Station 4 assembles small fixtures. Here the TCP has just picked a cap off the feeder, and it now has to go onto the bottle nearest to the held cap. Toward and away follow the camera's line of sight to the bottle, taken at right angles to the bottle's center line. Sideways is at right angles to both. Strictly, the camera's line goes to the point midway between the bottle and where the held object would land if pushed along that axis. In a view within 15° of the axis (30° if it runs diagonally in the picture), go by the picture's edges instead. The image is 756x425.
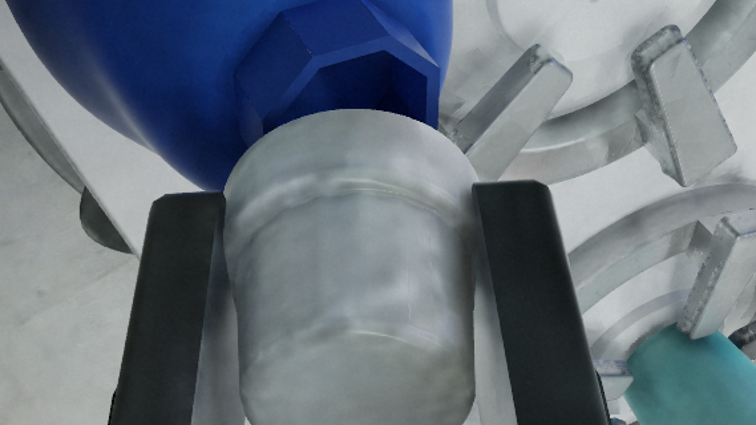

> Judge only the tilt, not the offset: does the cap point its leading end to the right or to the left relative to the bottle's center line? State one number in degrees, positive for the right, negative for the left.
+20

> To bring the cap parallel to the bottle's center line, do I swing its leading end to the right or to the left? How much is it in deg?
20° left

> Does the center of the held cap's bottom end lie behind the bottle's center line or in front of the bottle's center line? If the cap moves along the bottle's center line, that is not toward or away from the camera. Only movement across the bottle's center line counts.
behind

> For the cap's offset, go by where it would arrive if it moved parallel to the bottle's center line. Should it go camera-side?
Yes.
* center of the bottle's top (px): (353, 126)
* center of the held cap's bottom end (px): (352, 209)
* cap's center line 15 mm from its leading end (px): (357, 327)
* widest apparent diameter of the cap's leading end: 260 px
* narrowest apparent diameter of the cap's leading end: 190 px
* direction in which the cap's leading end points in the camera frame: [-0.02, -0.73, 0.69]
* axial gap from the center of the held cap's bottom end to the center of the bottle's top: 6.3 mm
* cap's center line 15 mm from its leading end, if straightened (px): (420, 315)
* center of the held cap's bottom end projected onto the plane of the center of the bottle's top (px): (327, 170)
